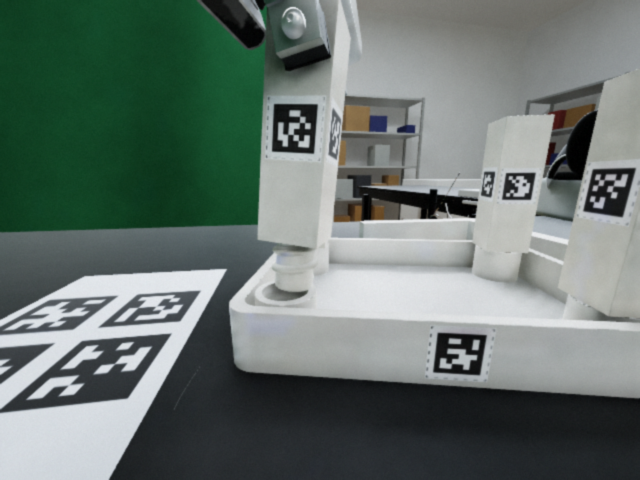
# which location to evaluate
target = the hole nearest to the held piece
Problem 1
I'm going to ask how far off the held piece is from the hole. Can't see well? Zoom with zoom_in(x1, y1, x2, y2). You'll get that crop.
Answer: zoom_in(210, 110, 440, 340)
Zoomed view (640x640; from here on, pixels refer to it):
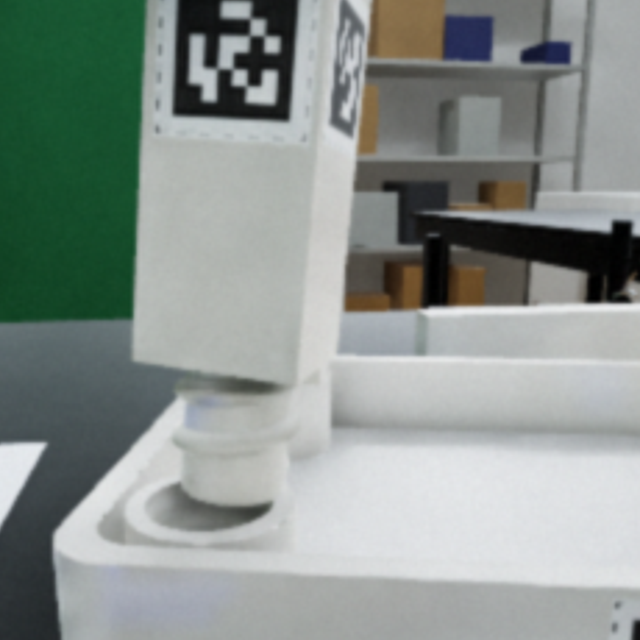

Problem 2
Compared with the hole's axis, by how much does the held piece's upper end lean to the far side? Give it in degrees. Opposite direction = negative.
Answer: 1

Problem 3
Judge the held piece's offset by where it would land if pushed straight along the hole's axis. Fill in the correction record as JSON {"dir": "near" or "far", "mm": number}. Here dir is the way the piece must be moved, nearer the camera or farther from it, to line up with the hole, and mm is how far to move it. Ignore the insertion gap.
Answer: {"dir": "near", "mm": 2.7}

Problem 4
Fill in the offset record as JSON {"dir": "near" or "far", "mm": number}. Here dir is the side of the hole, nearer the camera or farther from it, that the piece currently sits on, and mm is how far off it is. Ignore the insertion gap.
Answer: {"dir": "far", "mm": 2.7}

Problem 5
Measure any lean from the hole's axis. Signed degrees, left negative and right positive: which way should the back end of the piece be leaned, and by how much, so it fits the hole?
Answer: -5°

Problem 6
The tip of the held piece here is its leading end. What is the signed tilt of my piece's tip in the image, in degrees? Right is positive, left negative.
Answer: -5°
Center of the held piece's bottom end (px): (232, 487)
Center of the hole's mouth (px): (209, 501)
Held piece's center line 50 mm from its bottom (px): (251, 228)
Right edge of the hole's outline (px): (273, 498)
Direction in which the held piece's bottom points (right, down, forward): [-0.09, 0.98, 0.20]
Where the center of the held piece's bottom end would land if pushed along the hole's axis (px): (232, 494)
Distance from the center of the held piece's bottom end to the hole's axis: 5.2 mm
